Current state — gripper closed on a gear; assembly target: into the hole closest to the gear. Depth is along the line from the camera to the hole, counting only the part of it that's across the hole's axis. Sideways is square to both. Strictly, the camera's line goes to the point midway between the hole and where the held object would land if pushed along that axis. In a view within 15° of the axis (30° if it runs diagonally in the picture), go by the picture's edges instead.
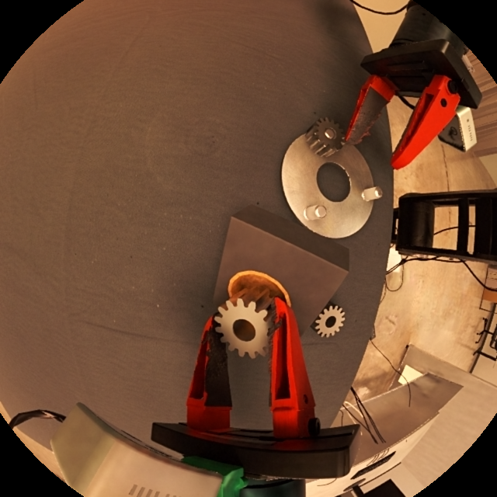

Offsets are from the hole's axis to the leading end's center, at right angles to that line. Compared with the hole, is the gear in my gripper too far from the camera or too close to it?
It's too far from the camera.
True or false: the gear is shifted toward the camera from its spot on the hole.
False
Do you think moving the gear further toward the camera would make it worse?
No
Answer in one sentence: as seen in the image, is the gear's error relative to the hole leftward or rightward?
Its error is rightward.
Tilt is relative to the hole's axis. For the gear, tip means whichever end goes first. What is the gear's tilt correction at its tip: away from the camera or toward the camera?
The tip needs 18° toward the camera.
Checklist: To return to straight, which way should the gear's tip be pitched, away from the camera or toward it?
The tip should be pitched 18° toward the camera.
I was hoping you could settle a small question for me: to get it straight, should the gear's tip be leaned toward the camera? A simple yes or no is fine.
Yes
